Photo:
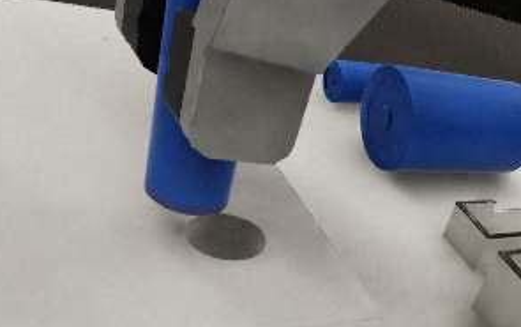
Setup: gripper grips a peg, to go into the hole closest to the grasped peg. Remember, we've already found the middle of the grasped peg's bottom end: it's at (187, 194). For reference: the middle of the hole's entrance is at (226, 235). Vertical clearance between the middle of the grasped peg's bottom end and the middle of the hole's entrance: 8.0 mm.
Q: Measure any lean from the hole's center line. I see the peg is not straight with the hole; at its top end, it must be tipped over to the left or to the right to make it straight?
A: It must be tipped to the left.

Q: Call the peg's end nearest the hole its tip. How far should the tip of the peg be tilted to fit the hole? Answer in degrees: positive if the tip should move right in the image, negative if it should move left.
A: +3°

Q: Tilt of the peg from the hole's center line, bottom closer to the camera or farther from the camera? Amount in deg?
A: Closer, 2°
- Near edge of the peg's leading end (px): (183, 215)
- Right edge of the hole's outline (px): (266, 241)
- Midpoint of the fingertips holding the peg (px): (195, 105)
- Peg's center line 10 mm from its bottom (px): (193, 152)
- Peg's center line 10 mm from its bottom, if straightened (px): (190, 152)
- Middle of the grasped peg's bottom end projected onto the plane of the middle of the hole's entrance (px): (184, 225)
